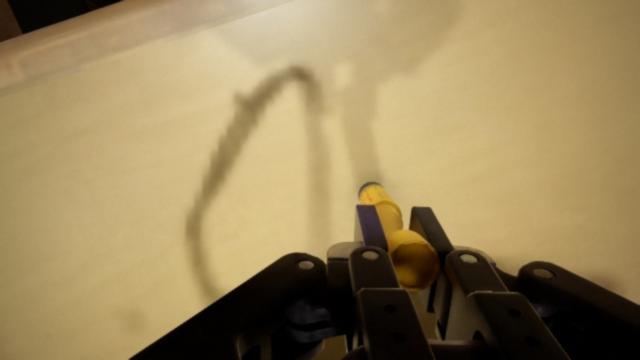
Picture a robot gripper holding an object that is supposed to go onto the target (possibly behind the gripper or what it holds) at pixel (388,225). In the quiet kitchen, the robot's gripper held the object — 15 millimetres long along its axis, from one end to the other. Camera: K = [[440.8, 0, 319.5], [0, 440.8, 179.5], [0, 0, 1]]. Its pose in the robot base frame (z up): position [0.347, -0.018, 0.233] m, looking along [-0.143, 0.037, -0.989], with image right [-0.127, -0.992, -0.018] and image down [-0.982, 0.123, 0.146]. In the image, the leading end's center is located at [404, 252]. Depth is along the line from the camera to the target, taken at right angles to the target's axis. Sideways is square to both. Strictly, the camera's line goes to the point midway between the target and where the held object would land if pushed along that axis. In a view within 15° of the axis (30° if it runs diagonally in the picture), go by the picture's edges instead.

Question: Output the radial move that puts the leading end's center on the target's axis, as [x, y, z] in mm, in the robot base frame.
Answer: [1.9, 1.0, 0.0]

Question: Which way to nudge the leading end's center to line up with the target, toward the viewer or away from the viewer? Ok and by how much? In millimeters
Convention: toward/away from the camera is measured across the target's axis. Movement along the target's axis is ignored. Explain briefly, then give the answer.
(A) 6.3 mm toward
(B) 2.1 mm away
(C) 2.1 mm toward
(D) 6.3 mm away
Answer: Leading end at [404, 252], target at [388, 225]
Gap along the axis ≈ 28.7 mm
Pushed straight on, it lands at [391, 229]
Its miss has a component of 5.3 px away from the viewer
Scale that way ≈ 2.5 px/mm
Offset = 5.3 / 2.5 = 2.1 mm
Answer: C

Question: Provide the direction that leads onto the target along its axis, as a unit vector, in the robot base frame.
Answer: [0.00, 0.00, -1.00]

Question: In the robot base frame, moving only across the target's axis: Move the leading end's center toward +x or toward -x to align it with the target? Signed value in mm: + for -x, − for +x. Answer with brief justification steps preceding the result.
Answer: Move to the right ≈ -0.3 mm, along [0.37, -0.93, 0.00]
Move away from the viewer ≈ -2.1 mm, along [-0.93, -0.37, 0.00]
x: -0.3 × 0.37 + -2.1 × -0.93 = 1.8 mm
Answer: -1.8

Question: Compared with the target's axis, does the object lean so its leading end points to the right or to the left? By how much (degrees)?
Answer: 3° left

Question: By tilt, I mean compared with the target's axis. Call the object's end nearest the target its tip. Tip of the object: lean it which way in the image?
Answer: Right

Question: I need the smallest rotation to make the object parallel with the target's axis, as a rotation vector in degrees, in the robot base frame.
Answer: [-2, -3, 0]

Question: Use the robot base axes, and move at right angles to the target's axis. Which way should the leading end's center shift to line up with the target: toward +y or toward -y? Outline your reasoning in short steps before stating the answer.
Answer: Move to the right ≈ -0.3 mm, along [0.37, -0.93, 0.00]
Move away from the viewer ≈ -2.1 mm, along [-0.93, -0.37, 0.00]
y: -0.3 × -0.93 + -2.1 × -0.37 = 1.1 mm
Answer: +y
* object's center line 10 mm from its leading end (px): [410, 261]
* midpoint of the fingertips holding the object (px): [390, 229]
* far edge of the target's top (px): [395, 238]
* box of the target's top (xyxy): [373, 210, 403, 239]
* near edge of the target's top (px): [381, 212]
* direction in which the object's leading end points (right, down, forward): [-0.01, -0.09, 1.00]
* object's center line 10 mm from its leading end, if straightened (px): [409, 262]
